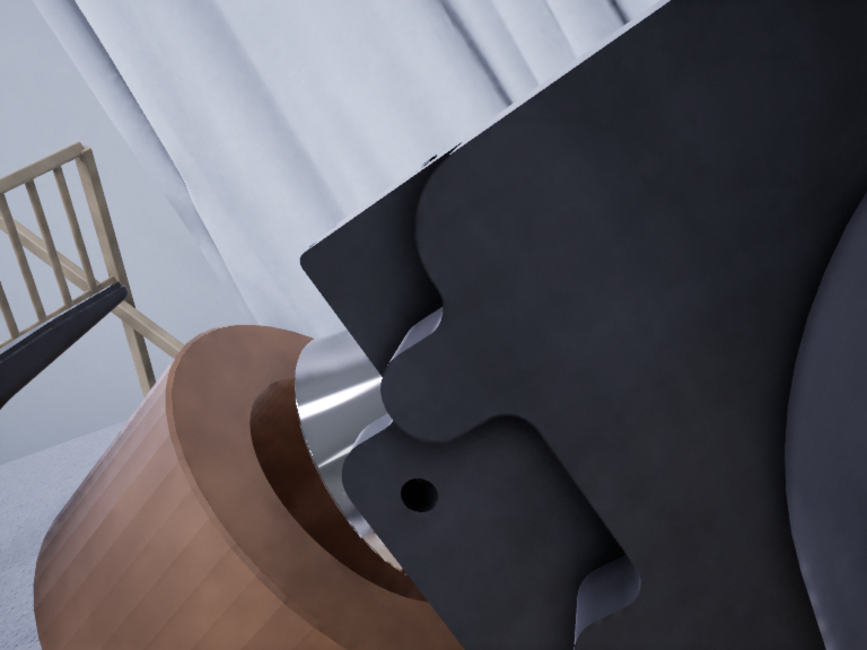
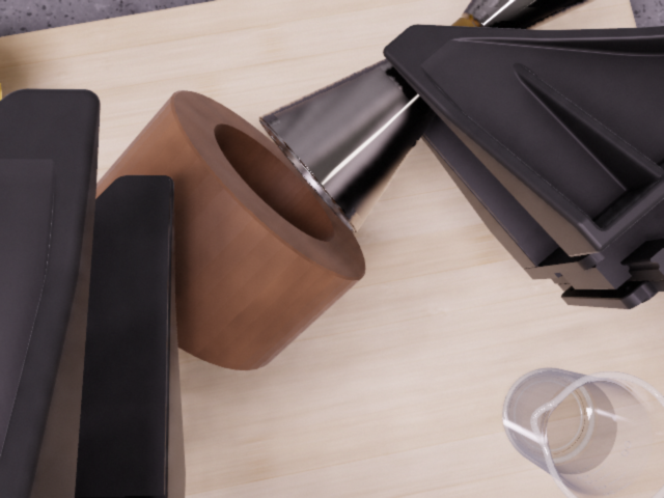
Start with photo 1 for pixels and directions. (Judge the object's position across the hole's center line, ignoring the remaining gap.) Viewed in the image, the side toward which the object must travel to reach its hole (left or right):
Right
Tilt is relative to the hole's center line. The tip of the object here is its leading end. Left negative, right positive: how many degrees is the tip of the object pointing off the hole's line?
-16°
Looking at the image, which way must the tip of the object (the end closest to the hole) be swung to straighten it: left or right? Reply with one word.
right
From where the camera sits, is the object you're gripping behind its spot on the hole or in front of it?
In front
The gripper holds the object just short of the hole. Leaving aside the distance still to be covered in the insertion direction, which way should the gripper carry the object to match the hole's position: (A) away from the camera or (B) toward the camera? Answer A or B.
A
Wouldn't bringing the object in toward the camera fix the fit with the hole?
No
